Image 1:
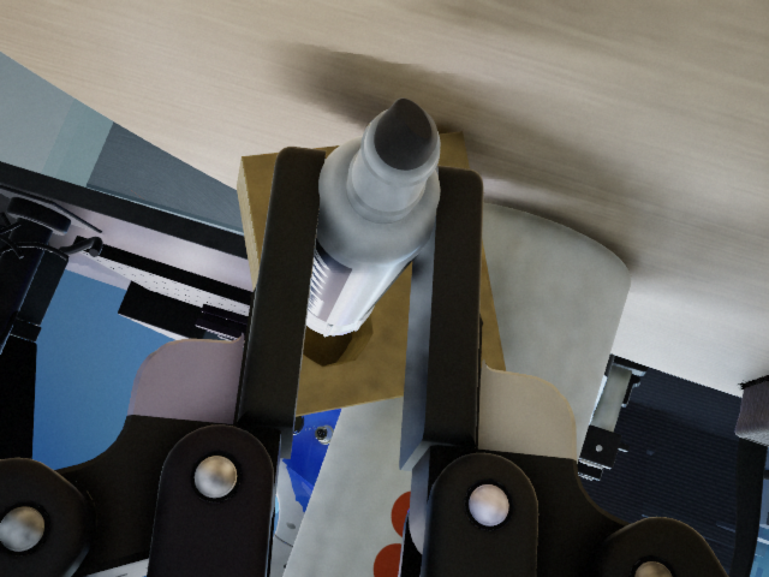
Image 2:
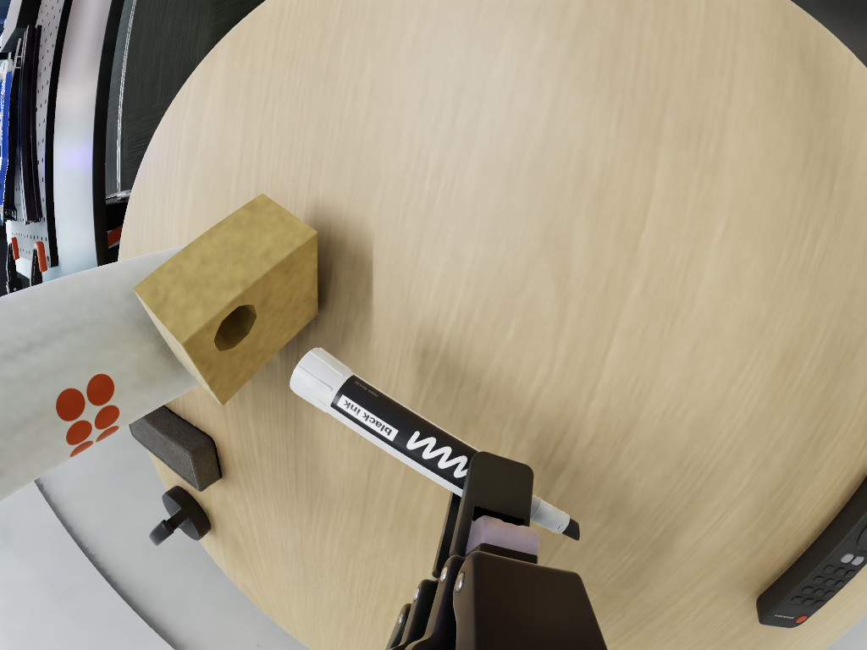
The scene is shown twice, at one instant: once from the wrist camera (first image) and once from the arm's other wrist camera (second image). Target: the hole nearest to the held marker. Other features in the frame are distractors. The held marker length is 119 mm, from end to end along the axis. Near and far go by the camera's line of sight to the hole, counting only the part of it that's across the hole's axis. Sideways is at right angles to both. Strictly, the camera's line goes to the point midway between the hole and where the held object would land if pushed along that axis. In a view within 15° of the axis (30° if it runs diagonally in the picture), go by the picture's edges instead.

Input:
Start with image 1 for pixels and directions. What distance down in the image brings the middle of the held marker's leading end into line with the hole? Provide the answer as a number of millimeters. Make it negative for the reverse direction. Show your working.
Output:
Leading end at (333, 295), hole at (331, 324)
Gap along the axis ≈ 35.7 mm
Pushed straight in, it lands at (313, 308)
Its miss has a component of 16.0 px up in the image
Scale that way ≈ 3.6 px/mm
Offset = 16.0 / 3.6 = 4.4 mm
Answer: +4.4
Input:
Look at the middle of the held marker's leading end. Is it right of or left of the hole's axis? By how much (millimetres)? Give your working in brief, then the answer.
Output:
Leading end at (333, 295), hole at (331, 324)
Gap along the axis ≈ 35.7 mm
Pushed straight in, it lands at (313, 308)
Its miss has a component of 17.8 px left
Scale that way ≈ 3.58 px/mm
Offset = 17.8 / 3.58 = 5.0 mm
Answer: Left, 5.0 mm
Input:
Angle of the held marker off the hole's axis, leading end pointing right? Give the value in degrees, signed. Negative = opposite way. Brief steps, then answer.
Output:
Leading end at (333, 295)
50 mm back along its center line: (352, 254)
If it were straight, that would be at (376, 268)
The difference has a component of 23.0 px left
At about 5.57 px/mm, that's 23.0 / 5.57 = 4.1 mm
Its rear end leans asin(4.1 / 50) = 5° that way, so its leading end points right
Answer: +5
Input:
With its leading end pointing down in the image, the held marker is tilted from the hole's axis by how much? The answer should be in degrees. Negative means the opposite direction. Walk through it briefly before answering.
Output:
Leading end at (333, 295)
50 mm back along its center line: (352, 254)
If it were straight, that would be at (376, 268)
The difference has a component of 13.7 px up in the image
At about 5.62 px/mm, that's 13.7 / 5.62 = 2.4 mm
Its rear end leans asin(2.4 / 50) = 3° that way, so its leading end points down in the image
Answer: +3
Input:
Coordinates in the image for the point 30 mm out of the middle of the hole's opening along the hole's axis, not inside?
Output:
(350, 316)
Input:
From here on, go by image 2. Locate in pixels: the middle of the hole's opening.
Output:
(235, 328)
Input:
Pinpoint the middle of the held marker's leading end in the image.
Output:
(305, 368)
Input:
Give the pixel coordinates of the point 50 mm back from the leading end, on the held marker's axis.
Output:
(418, 443)
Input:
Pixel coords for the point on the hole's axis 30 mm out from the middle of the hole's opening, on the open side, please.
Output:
(286, 373)
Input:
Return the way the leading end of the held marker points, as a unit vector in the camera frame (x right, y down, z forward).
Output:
[-0.85, -0.50, 0.16]
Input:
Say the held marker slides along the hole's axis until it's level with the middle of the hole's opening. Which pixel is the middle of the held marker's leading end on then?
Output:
(243, 314)
